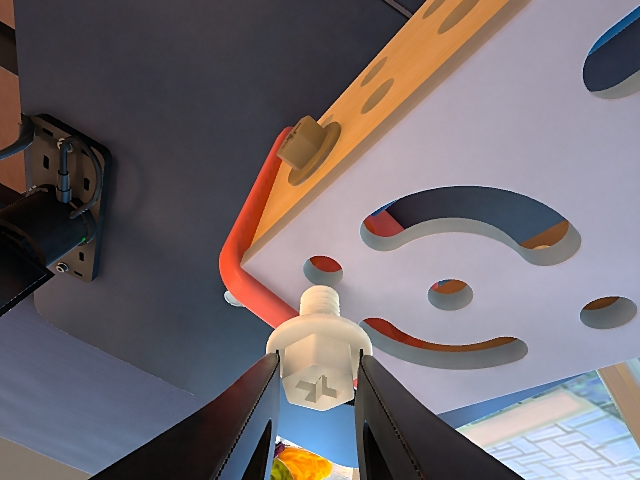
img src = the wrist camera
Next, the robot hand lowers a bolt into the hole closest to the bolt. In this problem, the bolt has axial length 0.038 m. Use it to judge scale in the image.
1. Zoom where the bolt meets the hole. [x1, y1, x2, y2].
[220, 230, 440, 450]
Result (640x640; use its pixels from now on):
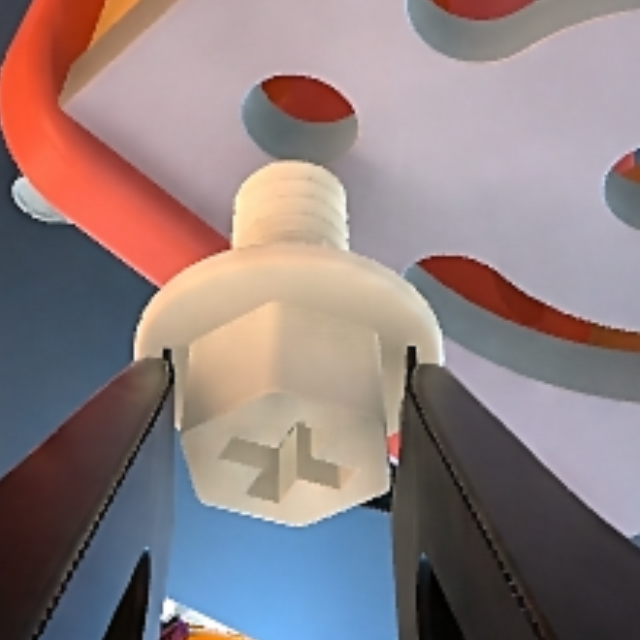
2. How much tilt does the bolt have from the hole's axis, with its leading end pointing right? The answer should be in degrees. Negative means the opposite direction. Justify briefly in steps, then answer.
Leading end at [293, 191]
30 mm back along its center line: [292, 389]
If it were straight, that would be at [237, 392]
The difference has a component of 51.2 px right
At about 9.62 px/mm, that's 51.2 / 9.62 = 5.3 mm
Its rear end leans asin(5.3 / 30) = 10° that way, so its leading end points left
So: -10
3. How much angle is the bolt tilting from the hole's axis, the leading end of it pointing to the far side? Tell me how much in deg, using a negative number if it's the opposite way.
+5
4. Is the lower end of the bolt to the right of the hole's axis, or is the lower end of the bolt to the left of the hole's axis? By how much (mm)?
1.8 mm right
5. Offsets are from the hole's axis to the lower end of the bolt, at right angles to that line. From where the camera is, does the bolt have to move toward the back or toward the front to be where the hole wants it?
front
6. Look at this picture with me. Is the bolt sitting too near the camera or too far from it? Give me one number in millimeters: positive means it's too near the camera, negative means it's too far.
-6.9 mm
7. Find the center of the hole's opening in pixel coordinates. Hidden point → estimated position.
[299, 122]
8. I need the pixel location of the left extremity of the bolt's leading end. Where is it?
[245, 183]
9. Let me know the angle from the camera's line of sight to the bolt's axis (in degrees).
42
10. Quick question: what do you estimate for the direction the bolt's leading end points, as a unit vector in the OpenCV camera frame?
[0.01, -0.54, 0.84]
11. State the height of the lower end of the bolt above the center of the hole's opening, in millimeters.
5.5
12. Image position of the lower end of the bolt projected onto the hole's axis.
[291, 150]
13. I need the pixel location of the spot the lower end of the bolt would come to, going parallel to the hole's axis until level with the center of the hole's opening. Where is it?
[302, 162]
